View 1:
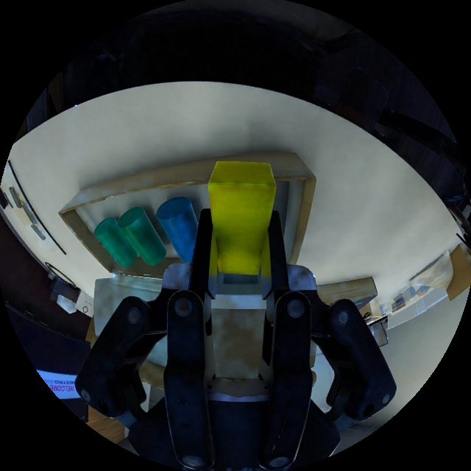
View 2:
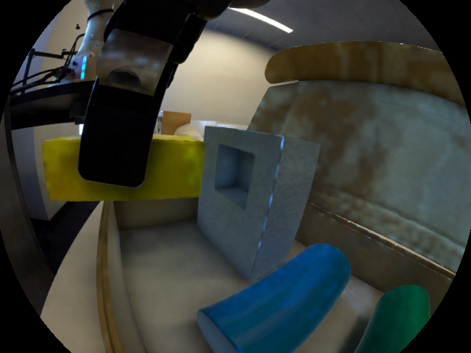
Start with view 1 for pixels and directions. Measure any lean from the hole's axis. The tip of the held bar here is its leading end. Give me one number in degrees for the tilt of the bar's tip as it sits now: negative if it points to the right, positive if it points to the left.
+6°
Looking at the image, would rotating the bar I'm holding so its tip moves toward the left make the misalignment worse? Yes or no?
Yes
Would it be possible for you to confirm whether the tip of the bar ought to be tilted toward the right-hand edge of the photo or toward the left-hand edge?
It ought to be tilted toward the right-hand edge.
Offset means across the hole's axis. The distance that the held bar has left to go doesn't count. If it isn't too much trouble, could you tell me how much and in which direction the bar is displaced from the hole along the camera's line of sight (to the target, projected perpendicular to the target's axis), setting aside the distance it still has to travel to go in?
5.4 mm toward the camera
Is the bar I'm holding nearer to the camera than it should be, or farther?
It's nearer than it should be.
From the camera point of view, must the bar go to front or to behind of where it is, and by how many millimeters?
To behind, 5.4 mm
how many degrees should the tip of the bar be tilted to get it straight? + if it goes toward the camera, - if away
+2°
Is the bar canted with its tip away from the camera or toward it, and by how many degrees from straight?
Tip away from the camera, 2°
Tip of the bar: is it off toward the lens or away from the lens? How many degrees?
Away from the lens, 2°
